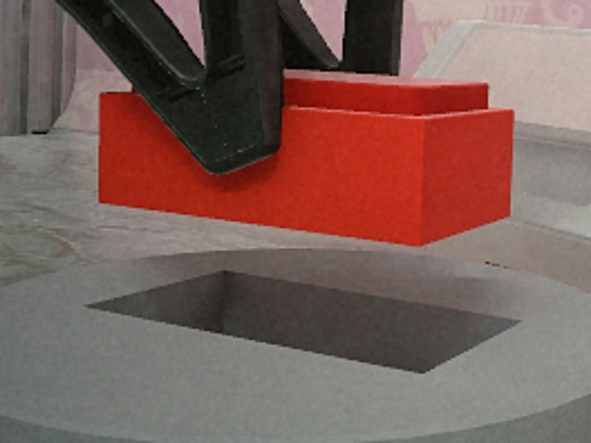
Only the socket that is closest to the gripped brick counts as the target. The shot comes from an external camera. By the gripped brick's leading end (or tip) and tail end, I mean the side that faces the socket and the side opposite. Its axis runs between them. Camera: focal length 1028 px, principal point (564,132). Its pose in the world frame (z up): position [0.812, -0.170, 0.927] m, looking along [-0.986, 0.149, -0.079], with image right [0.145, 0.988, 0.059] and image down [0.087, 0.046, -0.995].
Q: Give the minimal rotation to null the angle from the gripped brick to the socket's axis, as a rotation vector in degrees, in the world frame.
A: [-1, -1, 0]
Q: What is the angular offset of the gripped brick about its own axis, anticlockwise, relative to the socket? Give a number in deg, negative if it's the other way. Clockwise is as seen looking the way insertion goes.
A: 0
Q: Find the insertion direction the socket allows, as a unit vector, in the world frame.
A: [0.00, 0.00, -1.00]
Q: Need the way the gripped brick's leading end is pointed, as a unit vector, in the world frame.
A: [-0.01, 0.01, -1.00]
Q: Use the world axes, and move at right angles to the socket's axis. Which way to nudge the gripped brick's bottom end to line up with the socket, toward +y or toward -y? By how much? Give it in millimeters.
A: 1 mm +y
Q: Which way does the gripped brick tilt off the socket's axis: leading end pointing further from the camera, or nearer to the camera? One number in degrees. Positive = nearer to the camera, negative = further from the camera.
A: -1
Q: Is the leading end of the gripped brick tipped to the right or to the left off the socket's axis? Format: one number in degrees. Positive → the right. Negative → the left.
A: 1
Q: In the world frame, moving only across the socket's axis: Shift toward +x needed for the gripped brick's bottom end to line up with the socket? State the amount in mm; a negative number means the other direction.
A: -1
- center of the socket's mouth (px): (307,313)
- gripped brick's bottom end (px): (307,210)
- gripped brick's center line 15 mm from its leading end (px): (309,125)
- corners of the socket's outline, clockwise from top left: (81,306), (224,270), (524,320), (422,374)
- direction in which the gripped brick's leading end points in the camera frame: [-0.05, 0.99, 0.09]
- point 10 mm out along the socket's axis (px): (309,258)
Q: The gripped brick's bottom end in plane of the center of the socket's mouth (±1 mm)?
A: no
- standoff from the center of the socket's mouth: 19 mm
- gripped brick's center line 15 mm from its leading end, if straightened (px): (310,125)
